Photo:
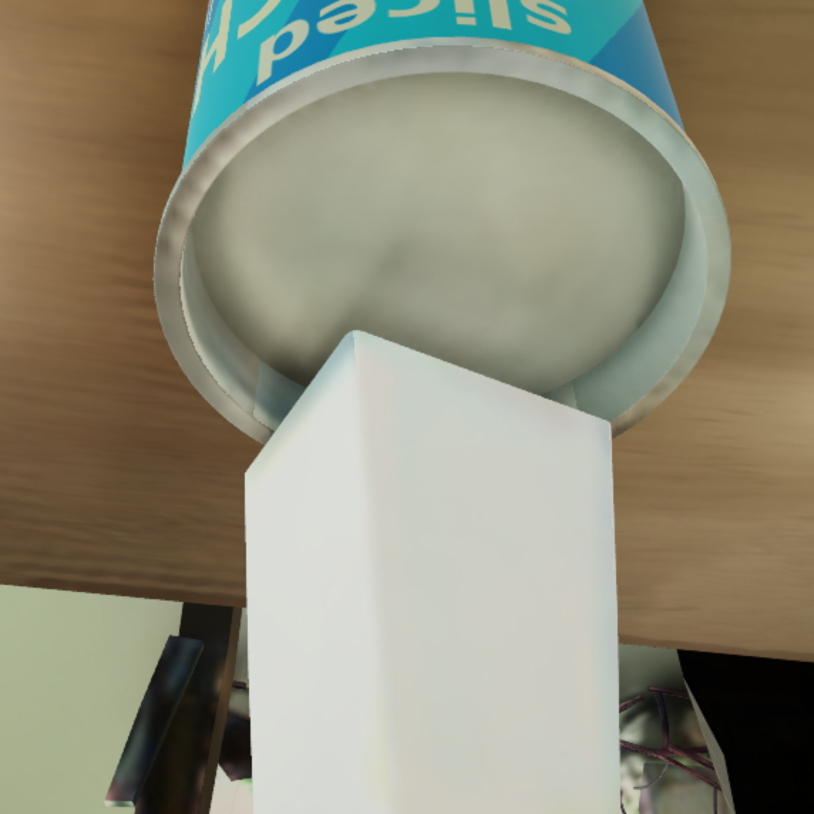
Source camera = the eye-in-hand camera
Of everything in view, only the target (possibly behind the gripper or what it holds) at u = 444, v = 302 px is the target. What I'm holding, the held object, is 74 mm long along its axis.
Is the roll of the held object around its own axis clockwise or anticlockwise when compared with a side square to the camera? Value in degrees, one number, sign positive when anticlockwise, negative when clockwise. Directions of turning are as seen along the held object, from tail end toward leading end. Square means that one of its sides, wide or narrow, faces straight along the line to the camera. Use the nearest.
-32
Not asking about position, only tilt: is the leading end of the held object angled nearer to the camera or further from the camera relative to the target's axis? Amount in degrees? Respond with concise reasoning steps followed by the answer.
If it were straight, the held object would be seen about 49° from end-on
It's seen about 53° from end-on
Its tail end leans 53 - 49 = 4° further from the camera, so its leading end points nearer to the camera
=> nearer, 4°
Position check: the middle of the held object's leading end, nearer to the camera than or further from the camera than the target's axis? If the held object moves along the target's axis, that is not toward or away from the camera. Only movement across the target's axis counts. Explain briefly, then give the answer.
Leading end at (420, 445), target at (444, 302)
Gap along the axis ≈ 2.5 mm
Pushed straight in, it lands at (419, 431)
Its miss has a component of 127.0 px further from the camera
Scale that way ≈ 5.72 px/mm
Offset = 127.0 / 5.72 = 22.2 mm
=> further
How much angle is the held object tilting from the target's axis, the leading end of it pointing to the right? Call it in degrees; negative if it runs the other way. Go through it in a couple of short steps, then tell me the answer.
Leading end at (420, 445)
30 mm back along its center line: (429, 657)
If it were straight, that would be at (429, 646)
The difference has a component of 1.4 px to the left
At about 8.86 px/mm, that's 1.4 / 8.86 = 0.2 mm
Its tail end leans asin(0.2 / 30) = 0° that way
=> 0
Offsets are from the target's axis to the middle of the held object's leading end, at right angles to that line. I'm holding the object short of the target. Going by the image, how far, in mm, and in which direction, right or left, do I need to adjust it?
3.9 mm, right
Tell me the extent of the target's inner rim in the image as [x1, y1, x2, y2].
[179, 74, 706, 470]
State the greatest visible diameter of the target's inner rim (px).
527 px
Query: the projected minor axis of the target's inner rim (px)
395 px
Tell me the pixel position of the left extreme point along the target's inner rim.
(183, 316)
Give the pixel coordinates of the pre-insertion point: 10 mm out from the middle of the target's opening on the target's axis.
(448, 362)
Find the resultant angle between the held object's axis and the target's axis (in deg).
5°
